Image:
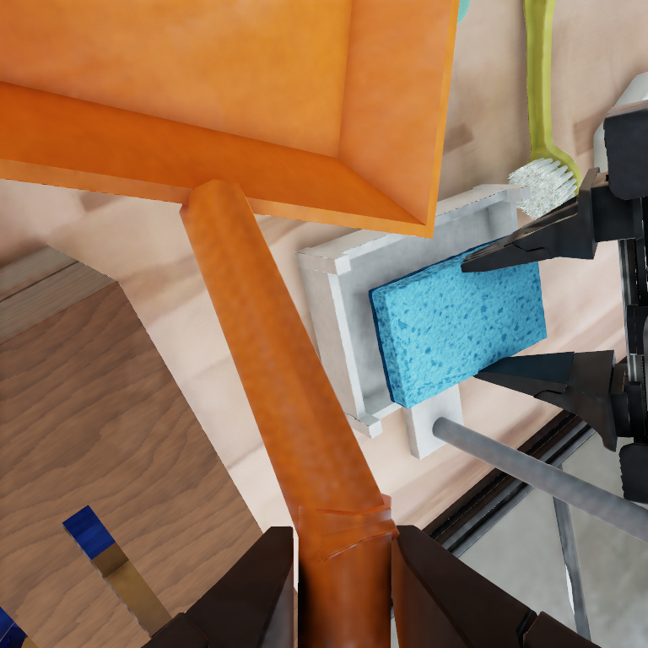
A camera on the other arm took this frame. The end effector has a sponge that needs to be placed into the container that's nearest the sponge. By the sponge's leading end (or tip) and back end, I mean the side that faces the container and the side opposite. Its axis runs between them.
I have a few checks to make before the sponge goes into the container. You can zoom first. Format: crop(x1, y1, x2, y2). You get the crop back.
crop(248, 100, 648, 500)
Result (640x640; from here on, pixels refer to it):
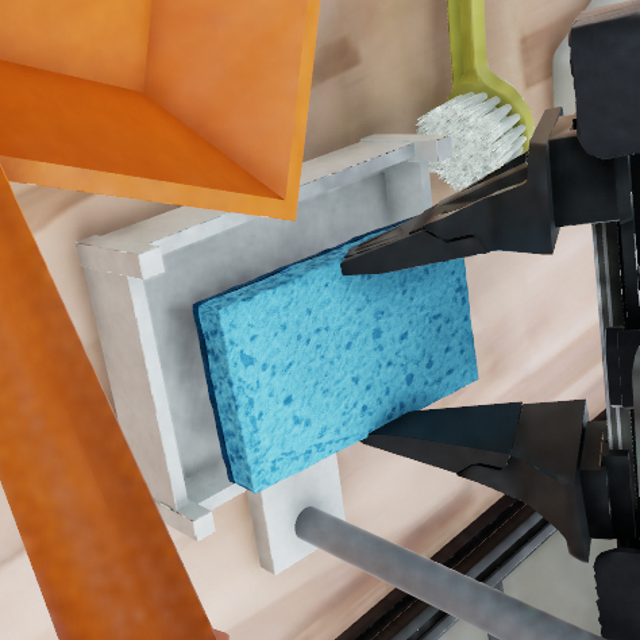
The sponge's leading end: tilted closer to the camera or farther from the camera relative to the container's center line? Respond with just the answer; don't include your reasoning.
Farther
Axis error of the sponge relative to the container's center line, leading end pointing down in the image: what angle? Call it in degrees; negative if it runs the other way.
1
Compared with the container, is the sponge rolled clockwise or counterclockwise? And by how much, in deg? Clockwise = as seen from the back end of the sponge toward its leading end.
0 deg
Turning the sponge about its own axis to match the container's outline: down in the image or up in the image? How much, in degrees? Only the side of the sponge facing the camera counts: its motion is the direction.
0 deg
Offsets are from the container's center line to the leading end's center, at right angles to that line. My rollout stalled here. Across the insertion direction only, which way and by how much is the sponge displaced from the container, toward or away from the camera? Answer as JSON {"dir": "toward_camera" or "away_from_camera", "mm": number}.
{"dir": "away_from_camera", "mm": 3}
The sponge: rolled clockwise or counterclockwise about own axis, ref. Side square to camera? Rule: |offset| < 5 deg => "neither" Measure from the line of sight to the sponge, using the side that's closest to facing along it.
Counterclockwise
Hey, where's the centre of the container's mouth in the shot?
(309, 324)
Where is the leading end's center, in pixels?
(329, 341)
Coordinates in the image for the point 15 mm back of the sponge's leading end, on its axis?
(360, 348)
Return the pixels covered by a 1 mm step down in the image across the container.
2.9
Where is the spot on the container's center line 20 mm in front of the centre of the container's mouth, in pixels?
(352, 334)
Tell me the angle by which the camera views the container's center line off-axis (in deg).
46 deg
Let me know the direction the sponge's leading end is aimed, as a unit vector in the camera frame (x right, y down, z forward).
[-0.48, -0.17, 0.86]
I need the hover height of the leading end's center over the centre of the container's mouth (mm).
8 mm
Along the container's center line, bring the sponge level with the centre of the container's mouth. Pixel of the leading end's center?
(312, 336)
